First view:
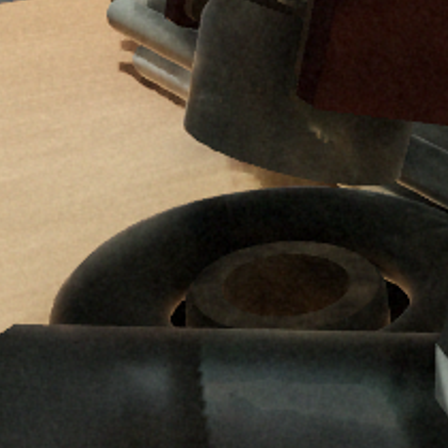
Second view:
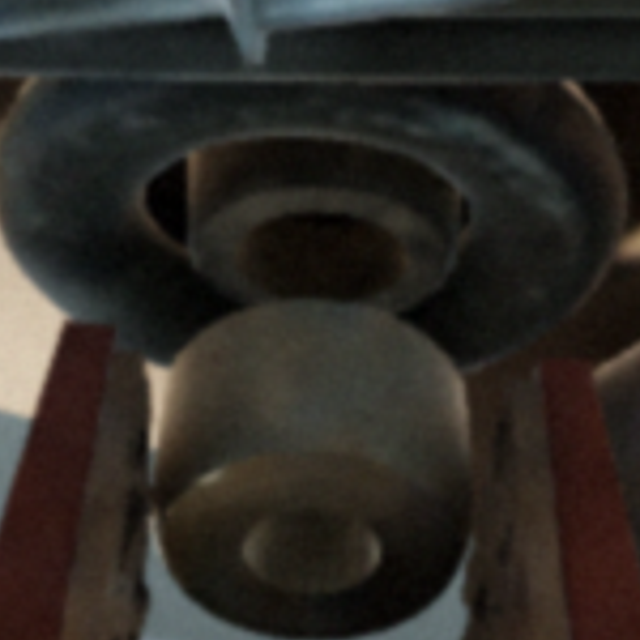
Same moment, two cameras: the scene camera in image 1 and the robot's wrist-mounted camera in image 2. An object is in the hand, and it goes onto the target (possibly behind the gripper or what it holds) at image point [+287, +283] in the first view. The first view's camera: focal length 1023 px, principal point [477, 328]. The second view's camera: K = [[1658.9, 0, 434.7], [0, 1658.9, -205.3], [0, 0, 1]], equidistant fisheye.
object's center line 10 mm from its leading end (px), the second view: [312, 510]
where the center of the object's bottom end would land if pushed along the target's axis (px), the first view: [304, 276]
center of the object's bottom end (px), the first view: [294, 147]
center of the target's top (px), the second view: [321, 260]
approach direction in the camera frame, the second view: [-0.01, -0.65, 0.76]
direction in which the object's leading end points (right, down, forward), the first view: [-0.27, 0.90, 0.35]
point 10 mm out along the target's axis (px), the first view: [279, 200]
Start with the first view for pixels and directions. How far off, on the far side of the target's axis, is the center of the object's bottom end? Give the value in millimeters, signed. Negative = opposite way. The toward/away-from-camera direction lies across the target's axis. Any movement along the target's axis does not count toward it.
+1.2
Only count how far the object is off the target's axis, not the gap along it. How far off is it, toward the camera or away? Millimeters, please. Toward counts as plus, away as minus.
-1.2 mm
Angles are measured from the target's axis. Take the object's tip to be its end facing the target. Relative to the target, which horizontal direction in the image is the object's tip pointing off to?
Left
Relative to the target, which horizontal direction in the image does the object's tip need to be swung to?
Right
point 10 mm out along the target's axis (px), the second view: [317, 366]
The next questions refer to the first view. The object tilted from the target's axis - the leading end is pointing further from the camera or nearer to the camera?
nearer
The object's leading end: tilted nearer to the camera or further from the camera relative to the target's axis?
nearer
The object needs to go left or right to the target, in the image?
Left
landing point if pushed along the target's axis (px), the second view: [320, 244]
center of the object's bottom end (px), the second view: [314, 412]
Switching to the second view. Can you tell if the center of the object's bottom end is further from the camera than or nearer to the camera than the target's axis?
nearer
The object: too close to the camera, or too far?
Too close
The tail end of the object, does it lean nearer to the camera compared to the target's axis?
yes
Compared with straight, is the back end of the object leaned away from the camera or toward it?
Toward the camera
